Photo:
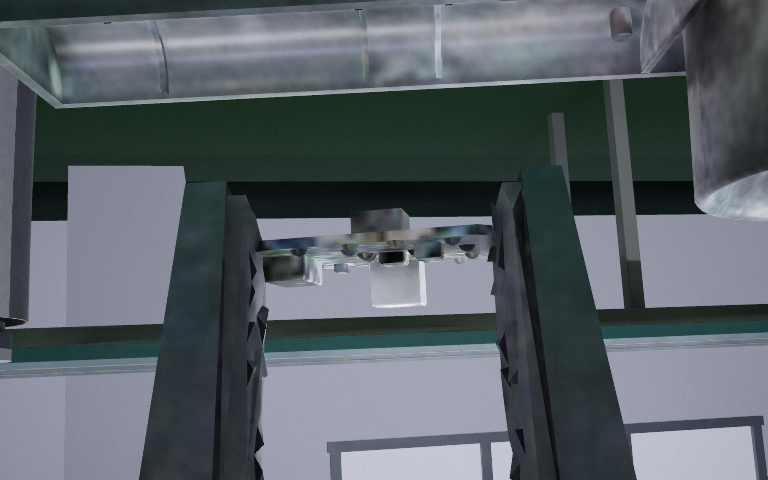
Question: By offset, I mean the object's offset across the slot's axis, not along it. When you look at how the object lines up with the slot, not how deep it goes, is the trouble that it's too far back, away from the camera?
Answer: No

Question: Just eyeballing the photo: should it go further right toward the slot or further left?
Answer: It should go further left.

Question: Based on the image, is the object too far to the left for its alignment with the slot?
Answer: No
